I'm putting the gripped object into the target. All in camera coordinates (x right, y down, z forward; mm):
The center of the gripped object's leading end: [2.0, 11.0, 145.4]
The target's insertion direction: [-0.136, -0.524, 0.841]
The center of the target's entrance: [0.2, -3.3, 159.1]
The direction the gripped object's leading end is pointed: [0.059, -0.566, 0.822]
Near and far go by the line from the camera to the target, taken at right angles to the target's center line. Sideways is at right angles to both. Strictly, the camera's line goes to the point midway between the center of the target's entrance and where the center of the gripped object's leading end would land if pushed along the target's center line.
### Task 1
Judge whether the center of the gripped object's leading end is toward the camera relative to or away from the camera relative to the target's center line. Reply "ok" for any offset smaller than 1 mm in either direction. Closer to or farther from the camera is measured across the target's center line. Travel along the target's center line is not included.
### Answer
Away

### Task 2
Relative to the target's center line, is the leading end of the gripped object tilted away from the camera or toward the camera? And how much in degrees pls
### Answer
0°

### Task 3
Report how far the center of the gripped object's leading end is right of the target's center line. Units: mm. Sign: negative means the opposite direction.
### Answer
-1.9

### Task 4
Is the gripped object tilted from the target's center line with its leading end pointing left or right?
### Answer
Right
